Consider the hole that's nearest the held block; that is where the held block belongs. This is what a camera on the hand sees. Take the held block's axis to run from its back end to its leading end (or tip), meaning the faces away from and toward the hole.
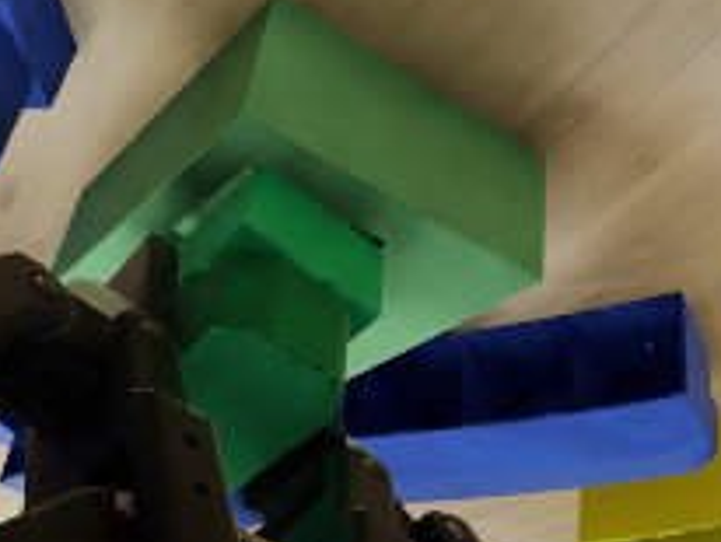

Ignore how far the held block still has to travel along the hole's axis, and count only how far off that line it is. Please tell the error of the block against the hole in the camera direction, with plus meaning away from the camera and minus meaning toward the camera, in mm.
-6 mm
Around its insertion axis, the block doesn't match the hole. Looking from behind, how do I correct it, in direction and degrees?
Counter-clockwise by 2°
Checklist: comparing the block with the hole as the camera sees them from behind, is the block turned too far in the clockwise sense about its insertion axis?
Yes
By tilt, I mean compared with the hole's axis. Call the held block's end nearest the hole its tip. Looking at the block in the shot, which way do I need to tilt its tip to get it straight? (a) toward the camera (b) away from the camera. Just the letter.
a
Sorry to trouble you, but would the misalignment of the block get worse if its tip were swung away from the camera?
Yes
